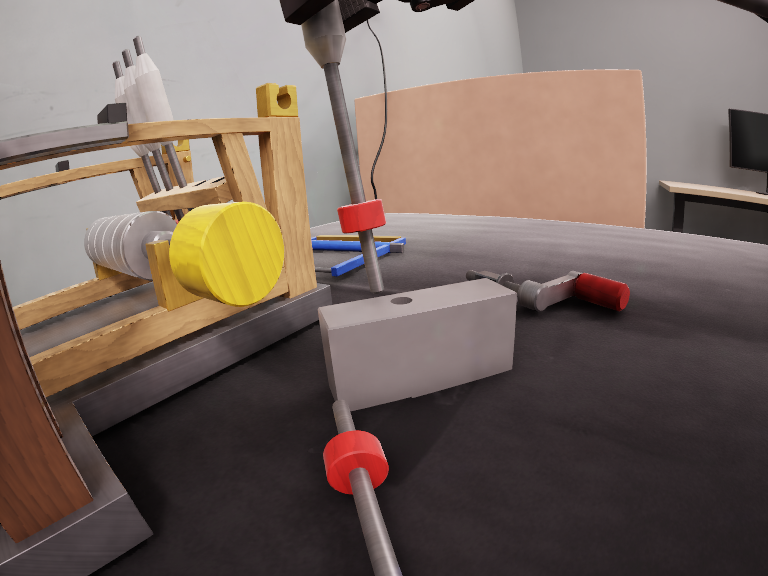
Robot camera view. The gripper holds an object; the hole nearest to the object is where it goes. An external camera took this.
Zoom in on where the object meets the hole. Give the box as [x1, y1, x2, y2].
[310, 190, 460, 340]
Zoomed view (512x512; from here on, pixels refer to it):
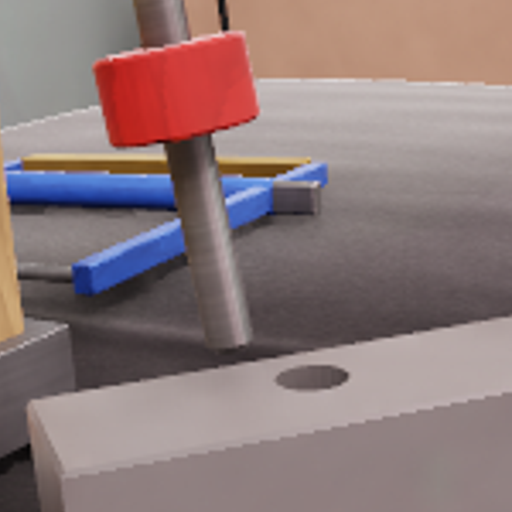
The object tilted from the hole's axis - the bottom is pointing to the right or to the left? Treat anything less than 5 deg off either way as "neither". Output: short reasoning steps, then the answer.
Bottom at (232, 350)
20 mm back along its center line: (188, 142)
If it were straight, that would be at (215, 140)
The difference has a component of 27.8 px to the left
At about 11.08 px/mm, that's 27.8 / 11.08 = 2.5 mm
Its upper end leans asin(2.5 / 20) = 7° that way, so its bottom points to the right
So: Right
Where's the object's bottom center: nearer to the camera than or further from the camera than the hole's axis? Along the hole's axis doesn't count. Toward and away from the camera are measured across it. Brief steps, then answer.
Bottom at (232, 350), hole at (312, 377)
Gap along the axis ≈ 2.0 mm
Pushed straight in, it lands at (233, 370)
Its miss has a component of 12.9 px further from the camera
Scale that way ≈ 3.63 px/mm
Offset = 12.9 / 3.63 = 3.6 mm
So: Further
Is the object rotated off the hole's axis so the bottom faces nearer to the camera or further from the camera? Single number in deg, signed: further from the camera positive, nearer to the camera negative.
-3
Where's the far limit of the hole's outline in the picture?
(310, 365)
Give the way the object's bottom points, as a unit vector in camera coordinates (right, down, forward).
[0.20, 0.95, 0.26]
